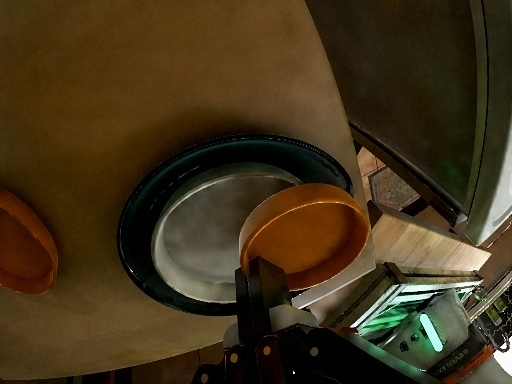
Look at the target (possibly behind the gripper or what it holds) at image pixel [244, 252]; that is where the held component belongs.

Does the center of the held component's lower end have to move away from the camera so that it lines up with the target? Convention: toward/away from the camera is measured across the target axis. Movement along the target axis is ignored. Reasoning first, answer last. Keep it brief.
Leading end at [301, 234], target at [244, 252]
Gap along the axis ≈ 10.3 mm
Pushed straight in, it lands at [293, 220]
Its miss has a component of 11.6 px towards the camera
Scale that way ≈ 1.34 px/mm
Offset = 11.6 / 1.34 = 8.7 mm
Answer: yes
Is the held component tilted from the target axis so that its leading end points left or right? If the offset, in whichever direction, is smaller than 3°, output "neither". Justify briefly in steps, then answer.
Leading end at [301, 234]
10 mm back along its center line: [307, 250]
If it were straight, that would be at [309, 250]
The difference has a component of 1.5 px left
At about 2.26 px/mm, that's 1.5 / 2.26 = 0.7 mm
Its tail end leans asin(0.7 / 10) = 4° that way, so its leading end points right
Answer: right
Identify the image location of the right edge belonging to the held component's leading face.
[357, 213]
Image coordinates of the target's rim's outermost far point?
[266, 292]
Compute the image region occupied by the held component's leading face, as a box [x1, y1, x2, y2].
[238, 182, 357, 273]
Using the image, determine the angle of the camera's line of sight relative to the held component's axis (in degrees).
49
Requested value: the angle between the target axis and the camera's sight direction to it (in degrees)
49
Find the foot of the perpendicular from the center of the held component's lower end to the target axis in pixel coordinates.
[248, 267]
